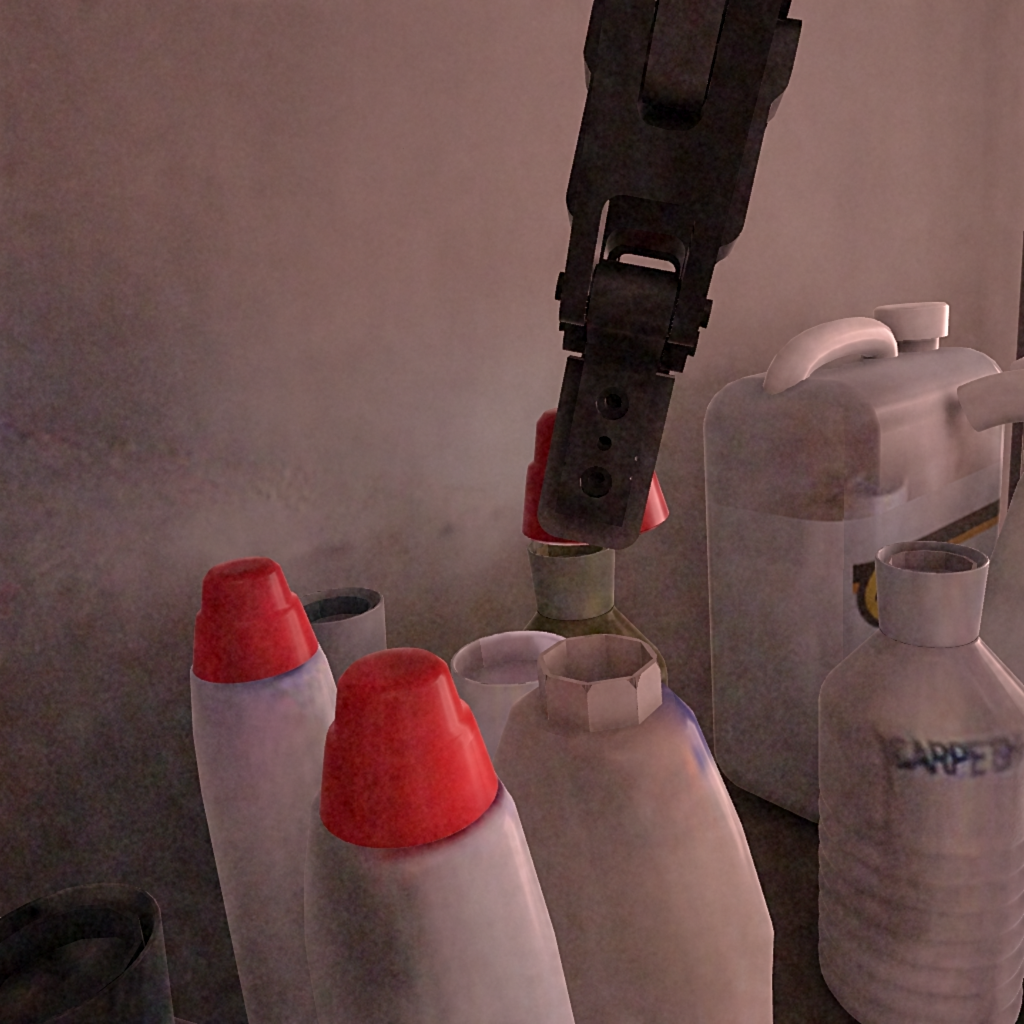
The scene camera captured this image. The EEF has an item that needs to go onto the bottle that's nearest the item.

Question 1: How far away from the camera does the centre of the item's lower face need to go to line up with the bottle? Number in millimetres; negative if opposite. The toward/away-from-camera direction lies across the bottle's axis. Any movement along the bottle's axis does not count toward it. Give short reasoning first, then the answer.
Leading end at (595, 524), bottle at (596, 657)
Gap along the axis ≈ 28.1 mm
Pushed straight on, it lands at (602, 633)
Its miss has a component of 23.1 px away from the camera
Scale that way ≈ 1.72 px/mm
Offset = 23.1 / 1.72 = 13.4 mm
Final answer: -13.4
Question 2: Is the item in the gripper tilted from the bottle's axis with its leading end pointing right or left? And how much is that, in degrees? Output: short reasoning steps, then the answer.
Leading end at (595, 524)
10 mm back along its center line: (589, 483)
If it were straight, that would be at (592, 483)
The difference has a component of 2.4 px left
At about 4.27 px/mm, that's 2.4 / 4.27 = 0.6 mm
Its rear end leans asin(0.6 / 10) = 3° that way, so its leading end points right
Final answer: 3° right
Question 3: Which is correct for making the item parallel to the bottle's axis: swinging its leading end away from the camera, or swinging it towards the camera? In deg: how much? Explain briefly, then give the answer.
If it were straight, the item would be seen about 74° from end-on
It's seen about 75° from end-on
Its rear end leans 75 - 74 = 1° away from the camera, so its leading end points towards the camera
Final answer: 1° away
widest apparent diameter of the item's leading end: 148 px
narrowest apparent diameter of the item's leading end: 38 px
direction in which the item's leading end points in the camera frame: [0.14, 0.96, 0.23]
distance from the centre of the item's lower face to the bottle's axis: 13.6 mm
